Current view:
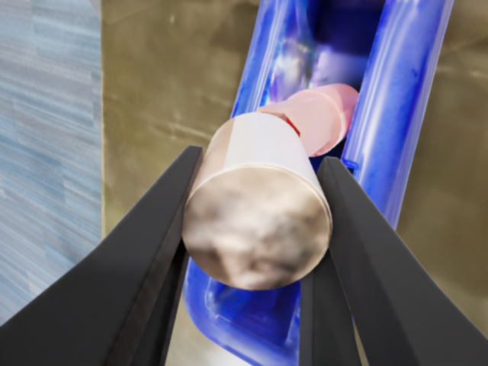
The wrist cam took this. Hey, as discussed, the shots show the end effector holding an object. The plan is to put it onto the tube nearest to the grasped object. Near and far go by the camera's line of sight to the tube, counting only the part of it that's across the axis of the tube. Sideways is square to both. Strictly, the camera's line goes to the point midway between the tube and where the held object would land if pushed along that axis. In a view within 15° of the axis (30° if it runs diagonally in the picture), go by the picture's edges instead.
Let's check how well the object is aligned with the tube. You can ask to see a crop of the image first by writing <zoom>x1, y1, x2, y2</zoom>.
<zoom>70, 30, 360, 320</zoom>
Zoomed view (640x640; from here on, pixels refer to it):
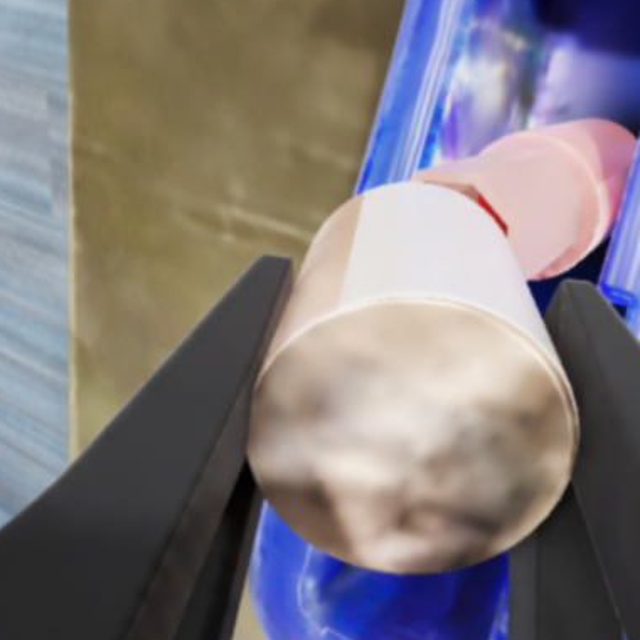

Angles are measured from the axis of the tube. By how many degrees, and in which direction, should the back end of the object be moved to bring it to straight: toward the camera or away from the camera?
21°, away from the camera

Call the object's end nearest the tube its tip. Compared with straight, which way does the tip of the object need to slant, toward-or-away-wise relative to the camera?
Toward the camera

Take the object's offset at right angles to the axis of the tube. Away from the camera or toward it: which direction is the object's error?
Away from the camera.

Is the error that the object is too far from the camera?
Yes

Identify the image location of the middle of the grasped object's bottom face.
(409, 285)

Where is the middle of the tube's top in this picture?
(445, 247)

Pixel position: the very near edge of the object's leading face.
(500, 226)

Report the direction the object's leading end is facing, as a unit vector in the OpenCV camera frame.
[0.03, -0.42, 0.90]

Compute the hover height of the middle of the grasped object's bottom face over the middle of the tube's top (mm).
8.2

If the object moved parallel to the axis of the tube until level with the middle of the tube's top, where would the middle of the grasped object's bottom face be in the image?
(437, 270)

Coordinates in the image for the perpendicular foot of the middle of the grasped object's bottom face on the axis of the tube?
(417, 260)

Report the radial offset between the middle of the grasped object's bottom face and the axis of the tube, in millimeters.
3.4
